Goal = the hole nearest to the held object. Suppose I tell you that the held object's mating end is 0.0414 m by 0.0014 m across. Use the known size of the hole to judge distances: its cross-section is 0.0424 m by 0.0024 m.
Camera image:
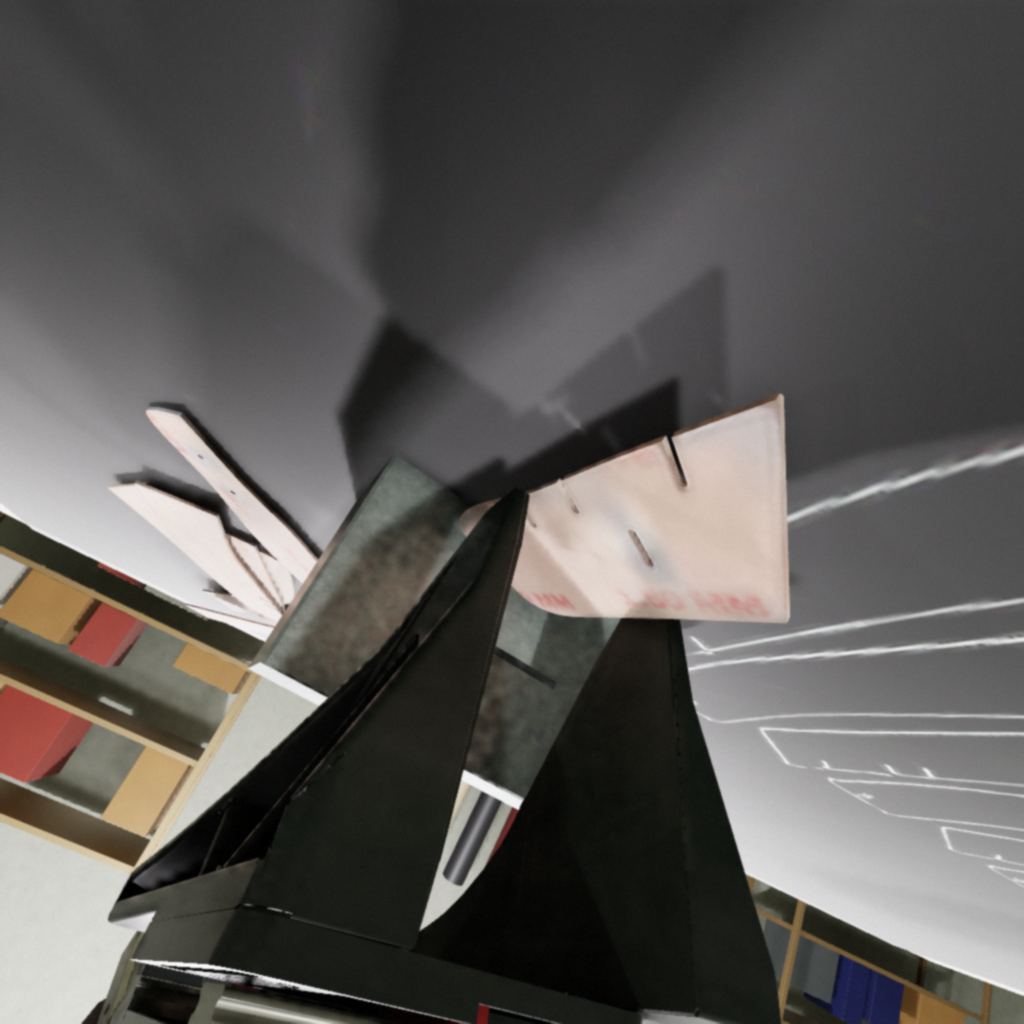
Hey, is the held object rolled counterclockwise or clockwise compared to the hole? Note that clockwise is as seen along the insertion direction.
clockwise
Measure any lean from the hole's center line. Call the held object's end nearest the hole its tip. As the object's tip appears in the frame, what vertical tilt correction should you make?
Tip tilted down
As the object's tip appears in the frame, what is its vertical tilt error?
Tip tilted up
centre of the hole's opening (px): [498, 652]
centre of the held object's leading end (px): [498, 569]
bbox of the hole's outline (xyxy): [436, 612, 556, 689]
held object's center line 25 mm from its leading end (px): [540, 559]
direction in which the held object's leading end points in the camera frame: [-0.44, 0.19, 0.88]
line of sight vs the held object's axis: 25.8°
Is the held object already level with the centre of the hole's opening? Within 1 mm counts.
no
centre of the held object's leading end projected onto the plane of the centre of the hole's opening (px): [485, 574]
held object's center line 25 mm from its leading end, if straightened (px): [539, 552]
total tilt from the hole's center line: 3.8°
